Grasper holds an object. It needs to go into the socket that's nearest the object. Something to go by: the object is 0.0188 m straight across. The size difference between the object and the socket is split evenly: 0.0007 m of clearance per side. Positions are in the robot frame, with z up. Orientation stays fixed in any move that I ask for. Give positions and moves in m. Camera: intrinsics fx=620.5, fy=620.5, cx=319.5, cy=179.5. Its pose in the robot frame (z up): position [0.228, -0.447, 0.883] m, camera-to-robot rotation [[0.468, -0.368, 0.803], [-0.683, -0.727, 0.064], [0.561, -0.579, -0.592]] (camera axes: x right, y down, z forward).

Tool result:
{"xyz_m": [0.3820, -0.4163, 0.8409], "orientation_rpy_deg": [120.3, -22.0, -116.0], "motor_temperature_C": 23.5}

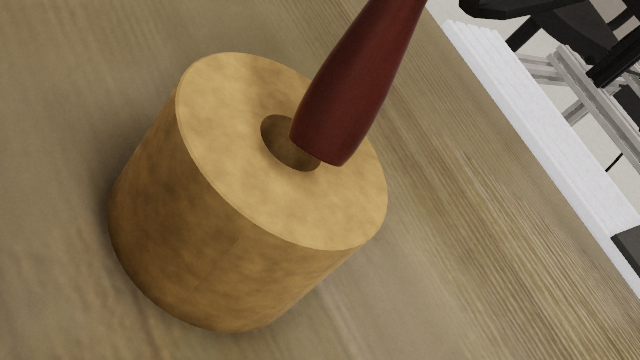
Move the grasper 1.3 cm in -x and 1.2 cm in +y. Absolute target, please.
[0.3690, -0.4043, 0.8409]
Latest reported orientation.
[120.3, -22.0, -116.0]
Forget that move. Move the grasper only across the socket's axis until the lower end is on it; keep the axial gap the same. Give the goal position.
[0.3913, -0.4086, 0.8409]
